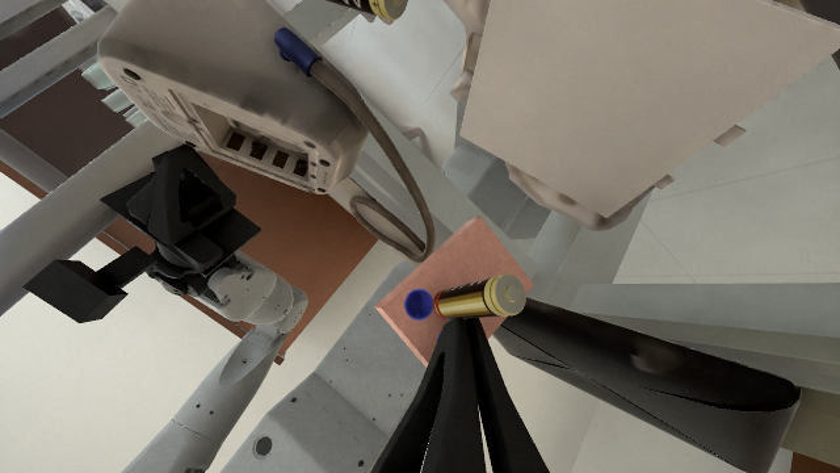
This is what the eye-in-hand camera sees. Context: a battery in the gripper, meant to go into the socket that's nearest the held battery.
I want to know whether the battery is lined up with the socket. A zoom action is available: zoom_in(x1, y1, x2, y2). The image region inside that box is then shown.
zoom_in(390, 230, 540, 380)
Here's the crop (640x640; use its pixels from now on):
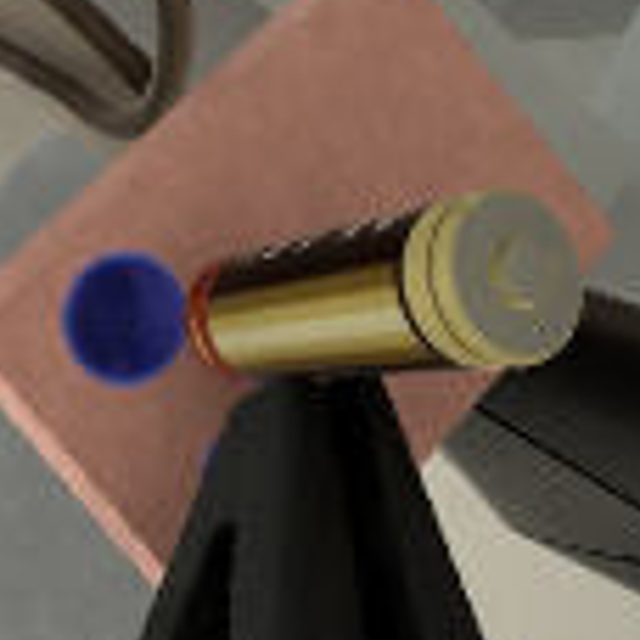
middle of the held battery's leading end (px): (237, 319)
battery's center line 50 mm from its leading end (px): (528, 271)
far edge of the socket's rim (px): (180, 324)
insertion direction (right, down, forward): [-0.34, 0.17, 0.93]
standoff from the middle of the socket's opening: 22 mm
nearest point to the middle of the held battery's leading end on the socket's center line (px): (191, 326)
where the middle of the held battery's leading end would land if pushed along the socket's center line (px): (166, 311)

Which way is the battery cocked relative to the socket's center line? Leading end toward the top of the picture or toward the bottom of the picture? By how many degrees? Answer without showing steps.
down, 6.9 deg

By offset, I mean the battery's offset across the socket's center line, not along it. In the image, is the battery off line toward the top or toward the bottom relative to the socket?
Toward the top

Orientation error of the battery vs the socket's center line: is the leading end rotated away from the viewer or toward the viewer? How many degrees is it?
toward, 2.4 deg

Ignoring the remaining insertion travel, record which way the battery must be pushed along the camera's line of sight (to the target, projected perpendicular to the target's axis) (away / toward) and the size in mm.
Toward, 6 mm

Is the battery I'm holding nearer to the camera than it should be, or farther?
It's farther than it should be.
